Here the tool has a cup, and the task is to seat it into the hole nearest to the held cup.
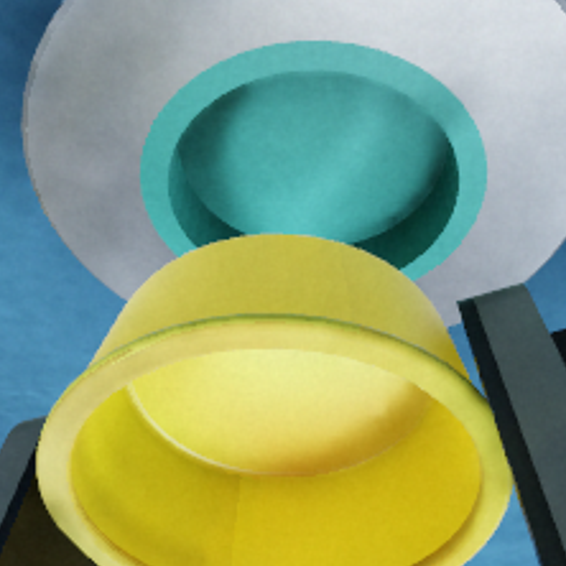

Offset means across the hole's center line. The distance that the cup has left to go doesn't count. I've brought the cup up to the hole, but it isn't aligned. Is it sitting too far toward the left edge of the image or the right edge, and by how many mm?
The left edge, 4.1 mm
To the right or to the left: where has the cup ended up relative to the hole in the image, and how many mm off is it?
To the left, 4.1 mm
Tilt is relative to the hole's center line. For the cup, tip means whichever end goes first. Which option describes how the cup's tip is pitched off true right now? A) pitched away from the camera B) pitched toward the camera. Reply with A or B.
A
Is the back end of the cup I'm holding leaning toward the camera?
Yes.
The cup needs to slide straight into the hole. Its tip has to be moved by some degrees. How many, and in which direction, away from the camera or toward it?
12.9 degrees, toward the camera.
